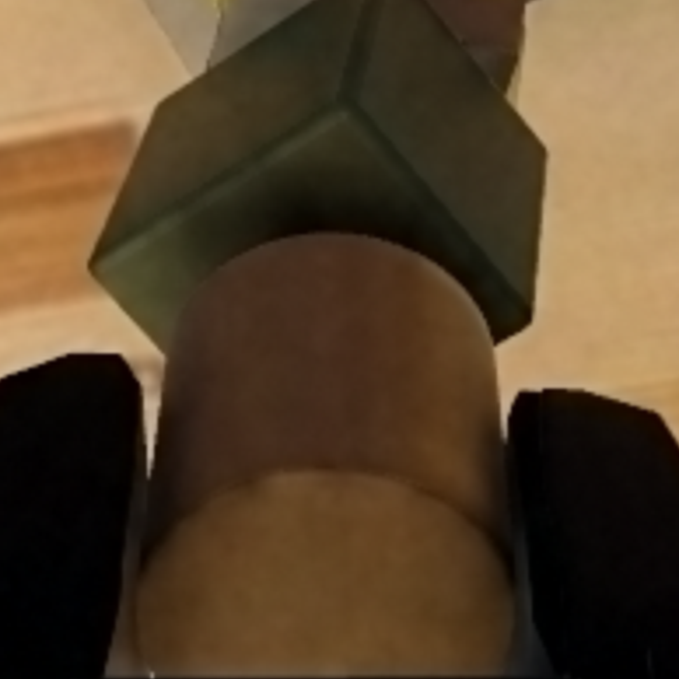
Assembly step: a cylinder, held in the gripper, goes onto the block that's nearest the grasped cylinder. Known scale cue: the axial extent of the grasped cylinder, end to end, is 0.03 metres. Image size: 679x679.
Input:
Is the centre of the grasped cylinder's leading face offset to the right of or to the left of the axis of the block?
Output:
right
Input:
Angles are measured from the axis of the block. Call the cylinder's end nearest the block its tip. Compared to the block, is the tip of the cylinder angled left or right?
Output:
Left.
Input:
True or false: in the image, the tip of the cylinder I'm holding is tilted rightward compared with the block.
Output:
False
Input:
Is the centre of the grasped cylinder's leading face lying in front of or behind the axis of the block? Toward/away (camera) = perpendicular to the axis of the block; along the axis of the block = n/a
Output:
behind
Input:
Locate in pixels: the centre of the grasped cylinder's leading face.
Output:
(331, 369)
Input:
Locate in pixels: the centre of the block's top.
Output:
(306, 298)
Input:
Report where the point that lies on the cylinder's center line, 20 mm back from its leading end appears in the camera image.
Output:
(328, 525)
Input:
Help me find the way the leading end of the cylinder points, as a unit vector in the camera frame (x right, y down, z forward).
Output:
[-0.01, -0.45, 0.89]
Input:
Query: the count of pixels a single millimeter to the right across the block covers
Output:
11.5
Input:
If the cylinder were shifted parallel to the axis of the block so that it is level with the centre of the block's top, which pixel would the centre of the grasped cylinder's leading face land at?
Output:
(341, 322)
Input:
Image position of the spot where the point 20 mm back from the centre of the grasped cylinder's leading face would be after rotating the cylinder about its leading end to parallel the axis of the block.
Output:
(296, 521)
